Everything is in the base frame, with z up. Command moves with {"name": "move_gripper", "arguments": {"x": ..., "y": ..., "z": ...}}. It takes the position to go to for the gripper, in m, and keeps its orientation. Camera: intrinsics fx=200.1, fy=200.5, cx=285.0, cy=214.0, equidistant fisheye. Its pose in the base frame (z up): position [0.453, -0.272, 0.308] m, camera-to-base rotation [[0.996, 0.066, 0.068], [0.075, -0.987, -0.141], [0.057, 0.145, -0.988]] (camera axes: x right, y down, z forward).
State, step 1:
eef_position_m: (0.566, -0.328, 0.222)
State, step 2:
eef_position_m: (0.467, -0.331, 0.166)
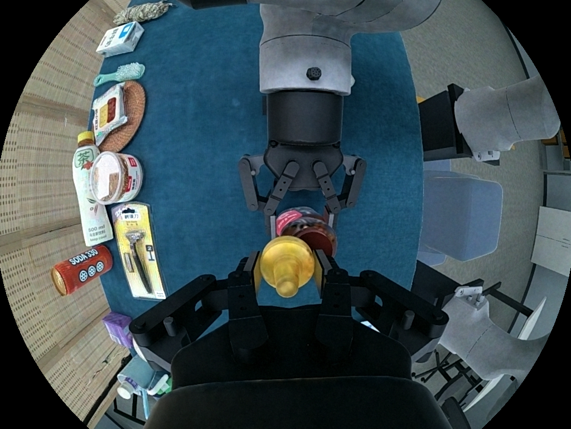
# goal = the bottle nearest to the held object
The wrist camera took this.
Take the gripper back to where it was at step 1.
{"name": "move_gripper", "arguments": {"x": 0.566, "y": -0.328, "z": 0.222}}
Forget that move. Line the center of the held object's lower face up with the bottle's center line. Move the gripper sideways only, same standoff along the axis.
{"name": "move_gripper", "arguments": {"x": 0.490, "y": -0.327, "z": 0.166}}
